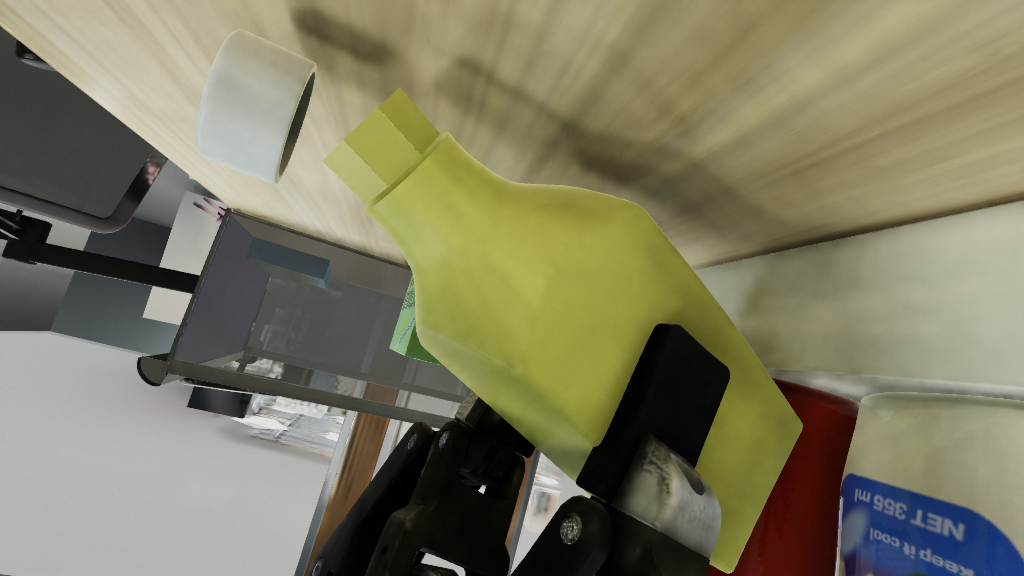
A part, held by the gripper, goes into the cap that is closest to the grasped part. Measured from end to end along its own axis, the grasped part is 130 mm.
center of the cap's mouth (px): (296, 125)
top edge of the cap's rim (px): (313, 71)
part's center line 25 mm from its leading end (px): (448, 215)
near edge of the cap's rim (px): (289, 124)
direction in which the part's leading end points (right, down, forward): [-0.64, -0.67, -0.38]
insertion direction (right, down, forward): [-0.88, -0.30, -0.37]
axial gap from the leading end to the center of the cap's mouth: 12 mm
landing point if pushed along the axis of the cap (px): (298, 97)
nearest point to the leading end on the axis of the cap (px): (352, 148)
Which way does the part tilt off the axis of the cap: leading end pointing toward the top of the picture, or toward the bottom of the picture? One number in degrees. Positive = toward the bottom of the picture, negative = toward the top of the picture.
-25
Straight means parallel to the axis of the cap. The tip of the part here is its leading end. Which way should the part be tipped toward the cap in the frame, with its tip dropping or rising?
dropping
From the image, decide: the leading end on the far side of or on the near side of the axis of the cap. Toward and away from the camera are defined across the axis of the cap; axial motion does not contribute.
near side
